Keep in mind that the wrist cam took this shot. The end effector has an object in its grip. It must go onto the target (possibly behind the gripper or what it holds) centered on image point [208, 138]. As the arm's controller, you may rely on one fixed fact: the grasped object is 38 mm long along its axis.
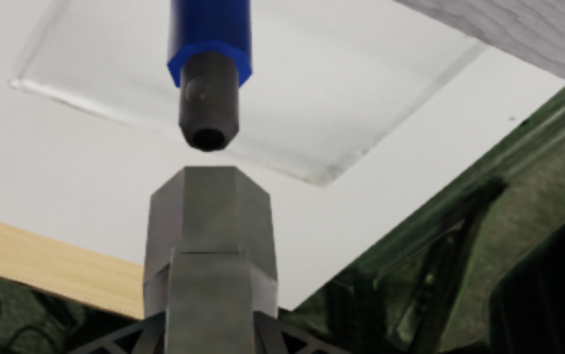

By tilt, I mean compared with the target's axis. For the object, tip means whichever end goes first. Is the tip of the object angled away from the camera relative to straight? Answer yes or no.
yes
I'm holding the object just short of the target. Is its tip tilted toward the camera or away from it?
Away from the camera.
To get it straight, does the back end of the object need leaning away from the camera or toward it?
Away from the camera
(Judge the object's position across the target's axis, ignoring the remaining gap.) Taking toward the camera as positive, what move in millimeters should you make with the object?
5.1 mm
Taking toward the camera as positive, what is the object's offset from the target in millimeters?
-5.1 mm
